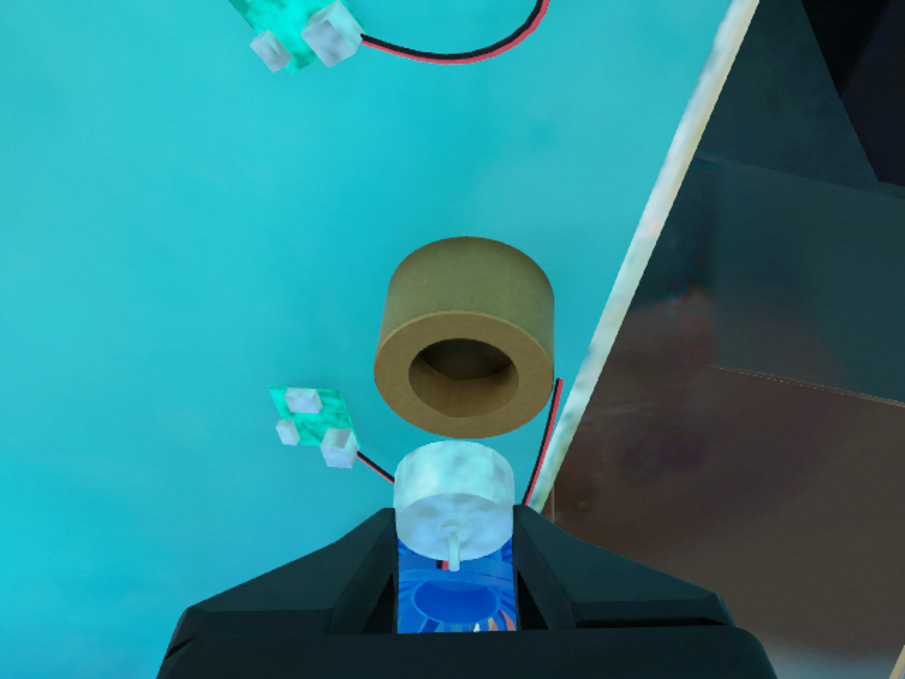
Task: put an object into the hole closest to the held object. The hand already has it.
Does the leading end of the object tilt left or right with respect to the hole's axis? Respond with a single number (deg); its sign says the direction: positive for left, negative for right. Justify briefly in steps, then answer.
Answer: Leading end at (454, 478)
20 mm back along its center line: (454, 563)
If it were straight, that would be at (446, 562)
The difference has a component of 8.1 px right
At about 5.33 px/mm, that's 8.1 / 5.33 = 1.5 mm
Its tail end leans asin(1.5 / 20) = 4° that way, so its leading end points left
Answer: 4

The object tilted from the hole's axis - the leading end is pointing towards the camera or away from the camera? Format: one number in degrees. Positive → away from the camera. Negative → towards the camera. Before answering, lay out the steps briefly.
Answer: Leading end at (454, 478)
20 mm back along its center line: (454, 563)
If it were straight, that would be at (446, 562)
The difference has a component of 0.9 px away from the camera
At about 3.06 px/mm, that's 0.9 / 3.06 = 0.3 mm
Its tail end leans asin(0.3 / 20) = 1° that way, so its leading end points towards the camera
Answer: -1

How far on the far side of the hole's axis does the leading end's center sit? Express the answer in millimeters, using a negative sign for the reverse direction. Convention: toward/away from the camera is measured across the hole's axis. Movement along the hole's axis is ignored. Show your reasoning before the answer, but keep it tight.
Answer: Leading end at (454, 478), hole at (463, 380)
Gap along the axis ≈ 27.6 mm
Pushed straight in, it lands at (463, 381)
Its miss has a component of 1.0 px away from the camera
Scale that way ≈ 3.16 px/mm
Offset = 1.0 / 3.16 = 0.3 mm
Answer: 0.3

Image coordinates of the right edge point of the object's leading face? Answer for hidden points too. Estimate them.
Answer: (513, 480)

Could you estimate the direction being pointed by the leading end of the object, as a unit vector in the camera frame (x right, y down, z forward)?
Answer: [0.00, -0.70, 0.72]

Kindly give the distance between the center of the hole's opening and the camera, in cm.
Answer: 22.4 cm
